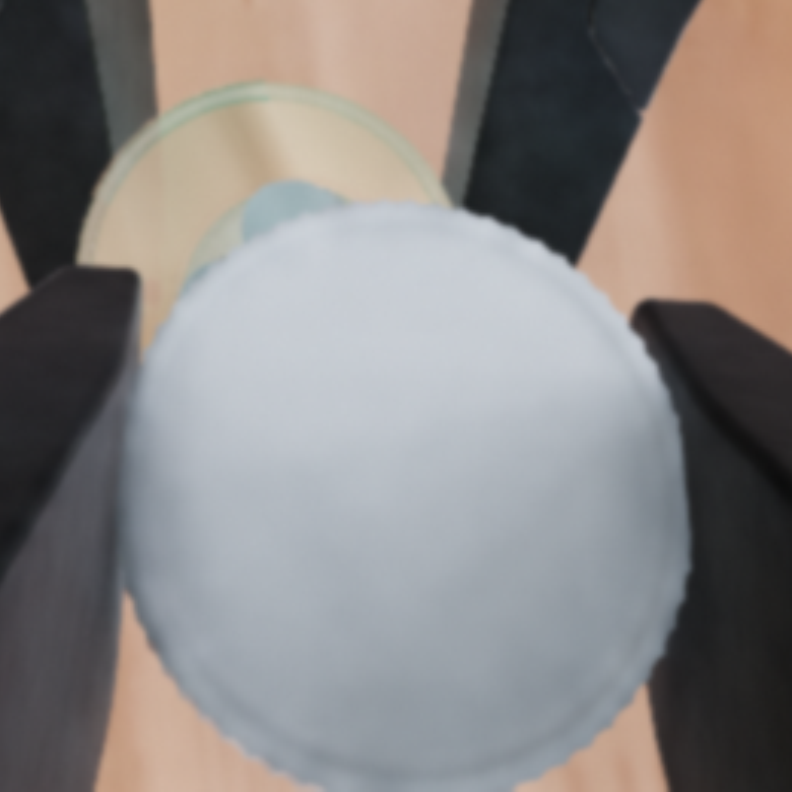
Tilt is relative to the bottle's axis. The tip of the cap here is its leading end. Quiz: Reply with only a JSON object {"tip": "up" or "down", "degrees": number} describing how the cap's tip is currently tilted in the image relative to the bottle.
{"tip": "down", "degrees": 11}
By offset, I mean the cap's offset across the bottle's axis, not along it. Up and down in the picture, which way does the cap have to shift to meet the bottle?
Up
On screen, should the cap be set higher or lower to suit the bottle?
higher
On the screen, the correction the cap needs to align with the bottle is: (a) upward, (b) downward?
(a) upward
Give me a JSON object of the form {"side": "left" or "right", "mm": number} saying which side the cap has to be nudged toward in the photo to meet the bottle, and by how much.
{"side": "left", "mm": 6.2}
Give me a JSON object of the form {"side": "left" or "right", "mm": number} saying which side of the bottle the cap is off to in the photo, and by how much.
{"side": "right", "mm": 6.2}
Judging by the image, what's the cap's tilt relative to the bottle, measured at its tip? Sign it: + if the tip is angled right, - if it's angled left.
-4°
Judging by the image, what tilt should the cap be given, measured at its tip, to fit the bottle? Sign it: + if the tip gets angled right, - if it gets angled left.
4°
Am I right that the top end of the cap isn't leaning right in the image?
No
